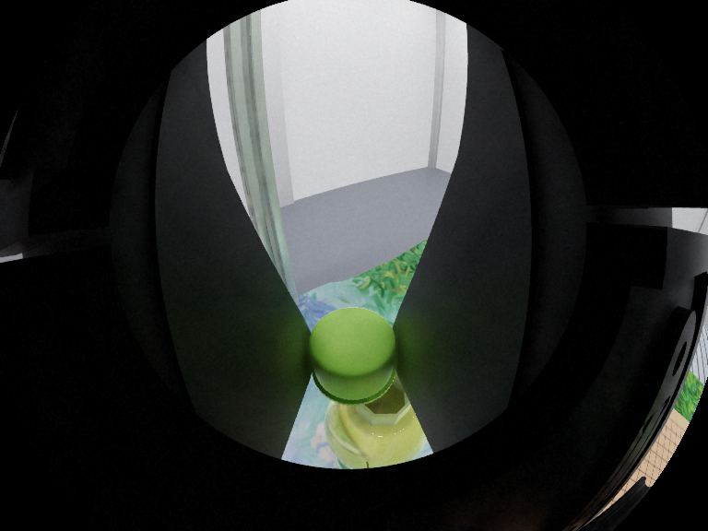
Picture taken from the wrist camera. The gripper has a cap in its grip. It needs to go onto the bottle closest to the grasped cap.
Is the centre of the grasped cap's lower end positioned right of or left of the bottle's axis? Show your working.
Lower end at (353, 367), bottle at (385, 390)
Gap along the axis ≈ 16.3 mm
Pushed straight on, it lands at (354, 384)
Its miss has a component of 31.5 px left
Scale that way ≈ 2.28 px/mm
Offset = 31.5 / 2.28 = 13.8 mm
Final answer: Left

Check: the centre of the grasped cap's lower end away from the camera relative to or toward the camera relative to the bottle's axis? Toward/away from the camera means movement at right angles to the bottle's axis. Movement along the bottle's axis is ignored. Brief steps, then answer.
Lower end at (353, 367), bottle at (385, 390)
Gap along the axis ≈ 16.3 mm
Pushed straight on, it lands at (354, 384)
Its miss has a component of 3.8 px away from the camera
Scale that way ≈ 2.01 px/mm
Offset = 3.8 / 2.01 = 1.9 mm
Final answer: Away

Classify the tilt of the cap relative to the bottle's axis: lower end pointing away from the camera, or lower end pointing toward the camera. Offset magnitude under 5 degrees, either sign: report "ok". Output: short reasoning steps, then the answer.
If it were straight, the cap would be seen about 28° from end-on
It's seen about 30° from end-on
Its tail end leans 30 - 28 = 2° away from the camera, so its lower end points toward the camera
Final answer: ok
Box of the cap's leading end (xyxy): [312, 334, 395, 406]
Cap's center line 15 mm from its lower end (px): (352, 345)
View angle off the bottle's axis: 24 degrees
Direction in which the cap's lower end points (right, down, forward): [0.03, 0.79, 0.61]
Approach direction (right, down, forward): [0.01, 0.78, 0.63]
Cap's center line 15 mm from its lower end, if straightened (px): (353, 346)
